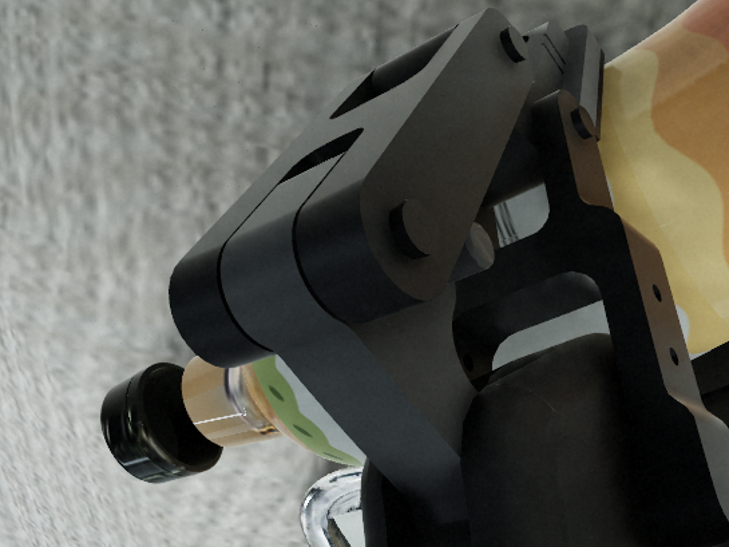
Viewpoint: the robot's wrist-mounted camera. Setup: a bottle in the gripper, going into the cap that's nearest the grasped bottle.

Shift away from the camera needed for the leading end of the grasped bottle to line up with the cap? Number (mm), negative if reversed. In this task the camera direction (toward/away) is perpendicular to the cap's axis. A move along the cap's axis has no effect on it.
-1.9

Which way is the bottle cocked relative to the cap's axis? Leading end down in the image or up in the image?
Up

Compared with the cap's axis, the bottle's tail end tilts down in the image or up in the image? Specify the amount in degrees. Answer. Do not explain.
2° down
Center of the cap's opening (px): (183, 416)
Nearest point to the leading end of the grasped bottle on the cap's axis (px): (215, 402)

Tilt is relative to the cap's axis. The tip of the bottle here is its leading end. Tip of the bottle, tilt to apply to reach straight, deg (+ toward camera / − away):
6°

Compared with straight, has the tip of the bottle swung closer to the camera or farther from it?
farther
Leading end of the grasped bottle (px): (219, 400)
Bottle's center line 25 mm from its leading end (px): (287, 374)
